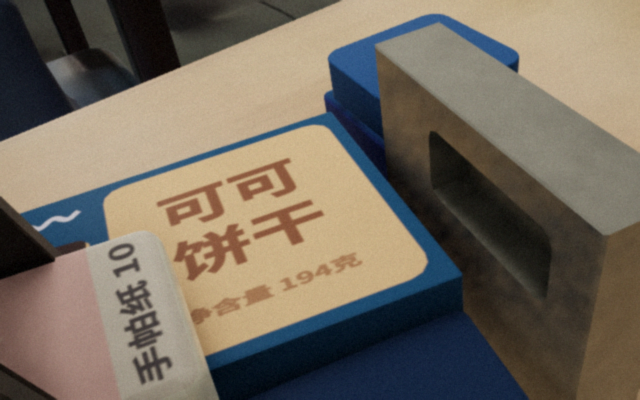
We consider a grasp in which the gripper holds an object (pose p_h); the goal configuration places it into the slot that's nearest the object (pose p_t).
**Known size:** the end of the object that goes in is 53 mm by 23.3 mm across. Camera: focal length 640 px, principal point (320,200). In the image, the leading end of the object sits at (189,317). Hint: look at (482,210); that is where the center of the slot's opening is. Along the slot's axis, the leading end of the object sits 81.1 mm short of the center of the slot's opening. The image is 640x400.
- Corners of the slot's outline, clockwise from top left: (428,125), (553,237), (544,308), (430,190)
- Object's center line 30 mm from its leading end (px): (72,365)
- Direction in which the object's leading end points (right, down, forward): [0.91, -0.35, 0.21]
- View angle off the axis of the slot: 64.6 degrees
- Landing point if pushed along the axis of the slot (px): (463,202)
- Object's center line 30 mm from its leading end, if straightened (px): (72,366)
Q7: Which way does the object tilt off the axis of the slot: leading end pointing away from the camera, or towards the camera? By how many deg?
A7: Towards, 0.7 degrees
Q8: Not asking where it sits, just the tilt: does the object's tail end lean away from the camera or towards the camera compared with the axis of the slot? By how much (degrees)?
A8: Away, 0.7 degrees
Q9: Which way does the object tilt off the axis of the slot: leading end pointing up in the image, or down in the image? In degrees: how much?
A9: Down, 0.7 degrees
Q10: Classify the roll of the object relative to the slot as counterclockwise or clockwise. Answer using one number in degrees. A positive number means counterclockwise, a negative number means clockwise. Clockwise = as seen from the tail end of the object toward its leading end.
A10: -6.9
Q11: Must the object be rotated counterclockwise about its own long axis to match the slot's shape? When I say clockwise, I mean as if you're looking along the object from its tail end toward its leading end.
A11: Yes
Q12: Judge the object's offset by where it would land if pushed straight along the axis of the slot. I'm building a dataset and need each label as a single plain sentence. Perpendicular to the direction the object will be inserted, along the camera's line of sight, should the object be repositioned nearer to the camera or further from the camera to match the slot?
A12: It should be repositioned nearer to the camera.
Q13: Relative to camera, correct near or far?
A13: Near
